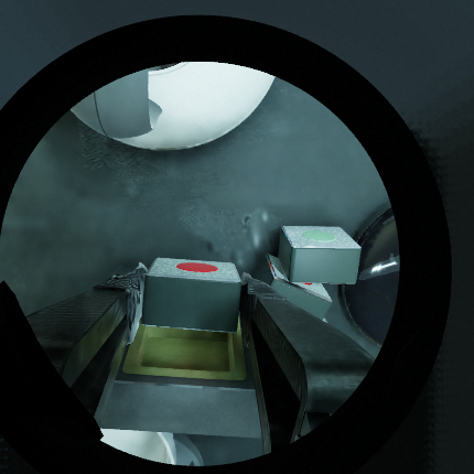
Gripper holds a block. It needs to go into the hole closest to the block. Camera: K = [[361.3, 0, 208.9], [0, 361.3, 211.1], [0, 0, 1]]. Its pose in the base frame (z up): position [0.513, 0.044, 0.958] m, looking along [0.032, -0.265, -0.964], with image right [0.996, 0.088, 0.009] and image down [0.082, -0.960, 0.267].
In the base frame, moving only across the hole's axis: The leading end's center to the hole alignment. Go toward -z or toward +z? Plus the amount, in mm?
1.7 mm -z

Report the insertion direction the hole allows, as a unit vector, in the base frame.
[0.00, -1.00, 0.00]

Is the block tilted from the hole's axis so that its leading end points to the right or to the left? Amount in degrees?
1 degree left

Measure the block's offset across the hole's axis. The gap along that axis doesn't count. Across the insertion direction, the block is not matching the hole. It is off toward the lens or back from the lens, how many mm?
Toward the lens, 1.7 mm.

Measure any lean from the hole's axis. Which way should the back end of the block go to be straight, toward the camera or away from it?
Toward the camera, by 15°.

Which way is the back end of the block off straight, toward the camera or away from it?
Away from the camera, by 15°.

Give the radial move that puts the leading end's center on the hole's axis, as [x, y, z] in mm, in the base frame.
[-0.1, 0.0, -1.7]
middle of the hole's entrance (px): [188, 339]
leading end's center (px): [190, 316]
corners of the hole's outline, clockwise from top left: [149, 313], [230, 318], [236, 372], [134, 366]
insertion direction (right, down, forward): [-0.09, 0.96, 0.27]
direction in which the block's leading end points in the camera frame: [-0.09, 1.00, 0.01]
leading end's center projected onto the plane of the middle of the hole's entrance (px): [188, 342]
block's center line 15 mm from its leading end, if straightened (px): [193, 285]
